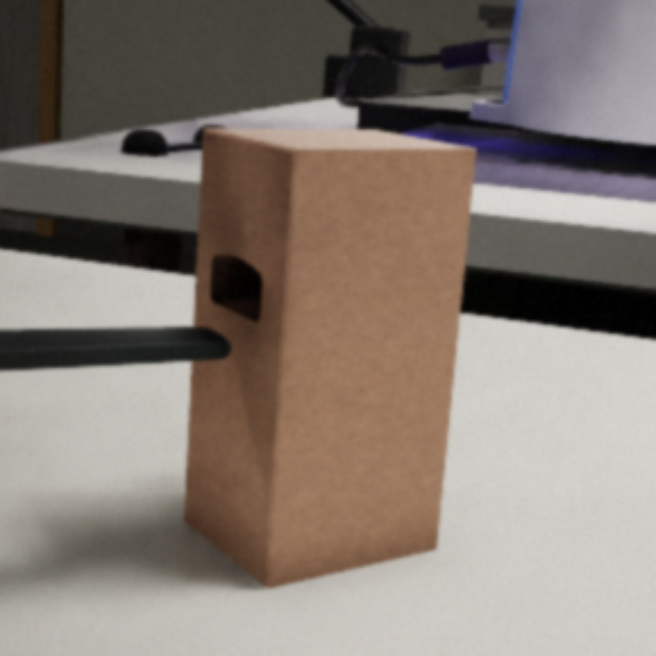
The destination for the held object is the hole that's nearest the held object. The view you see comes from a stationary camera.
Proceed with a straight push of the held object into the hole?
Not yet. Tilt the held object's rear end 4° toward the bottom of the picture and 3° nearer to the camera, pivoting on its leading end. Shift the held object 9.5 mm toward the top of the picture. Then slide it straight in.
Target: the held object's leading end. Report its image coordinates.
(221, 341)
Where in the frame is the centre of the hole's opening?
(235, 284)
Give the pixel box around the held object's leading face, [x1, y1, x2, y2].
[209, 326, 234, 358]
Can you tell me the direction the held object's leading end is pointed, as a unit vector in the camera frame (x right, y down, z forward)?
[0.88, 0.00, 0.48]
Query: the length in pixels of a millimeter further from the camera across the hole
2.9
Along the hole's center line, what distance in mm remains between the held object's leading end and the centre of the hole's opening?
4.3 mm
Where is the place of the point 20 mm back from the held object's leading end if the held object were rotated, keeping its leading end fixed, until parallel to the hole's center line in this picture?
(113, 352)
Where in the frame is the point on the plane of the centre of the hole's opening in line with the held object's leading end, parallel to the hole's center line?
(243, 339)
